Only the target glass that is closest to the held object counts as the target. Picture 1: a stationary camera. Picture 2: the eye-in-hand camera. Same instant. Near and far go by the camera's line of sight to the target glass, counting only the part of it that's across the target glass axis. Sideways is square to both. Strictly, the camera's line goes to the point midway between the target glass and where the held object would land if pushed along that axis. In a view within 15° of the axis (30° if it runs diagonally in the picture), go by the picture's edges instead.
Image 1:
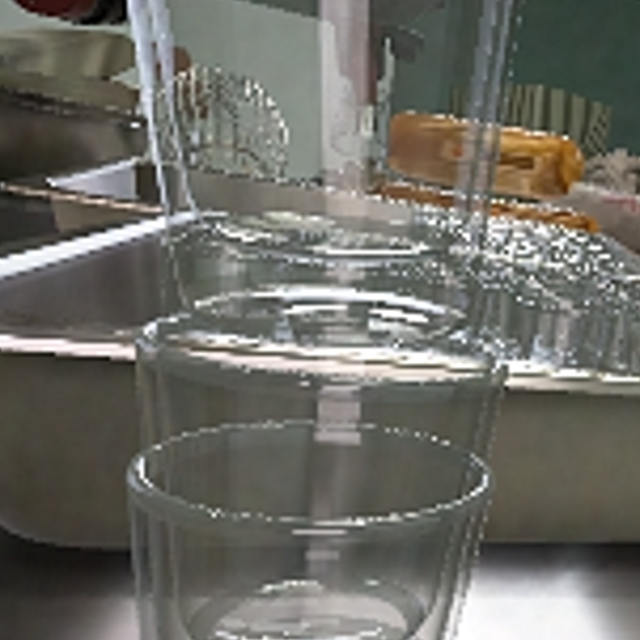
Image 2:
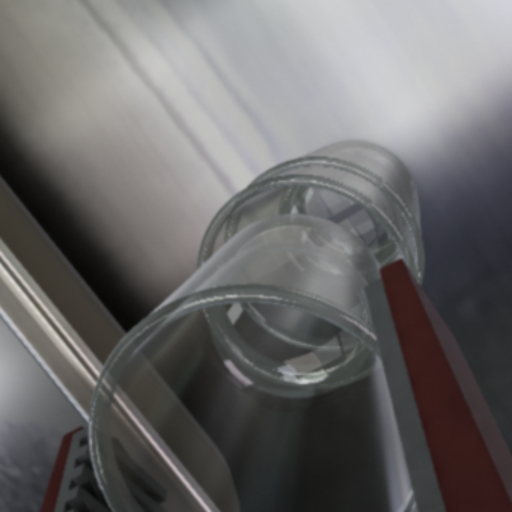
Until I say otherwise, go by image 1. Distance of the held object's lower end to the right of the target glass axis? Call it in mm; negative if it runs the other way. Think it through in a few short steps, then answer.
Leading end at (338,315), target glass at (339,343)
Gap along the axis ≈ 4.3 mm
Pushed straight in, it lands at (336,342)
Its miss has a component of 3.7 px to the left
Scale that way ≈ 7.1 px/mm
Offset = 3.7 / 7.1 = 0.5 mm
So: -0.5
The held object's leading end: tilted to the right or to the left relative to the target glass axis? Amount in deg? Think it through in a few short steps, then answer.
Leading end at (338,315)
30 mm back along its center line: (337,117)
If it were straight, that would be at (357,121)
The difference has a component of 20.1 px to the left
At about 7.61 px/mm, that's 20.1 / 7.61 = 2.6 mm
Its tail end leans asin(2.6 / 30) = 5° that way, so its leading end points to the right
So: 5° right
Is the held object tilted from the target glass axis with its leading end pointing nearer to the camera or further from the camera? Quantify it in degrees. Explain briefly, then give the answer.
If it were straight, the held object would be seen about 81° from end-on
It's seen about 76° from end-on
Its tail end leans 81 - 76 = 5° nearer to the camera, so its leading end points further from the camera
So: 5° further
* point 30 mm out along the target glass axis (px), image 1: (358,150)
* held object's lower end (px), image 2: (297,297)
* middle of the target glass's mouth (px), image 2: (302,287)
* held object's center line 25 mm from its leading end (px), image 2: (284,348)
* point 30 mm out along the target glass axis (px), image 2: (267,343)
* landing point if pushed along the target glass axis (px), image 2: (302,290)
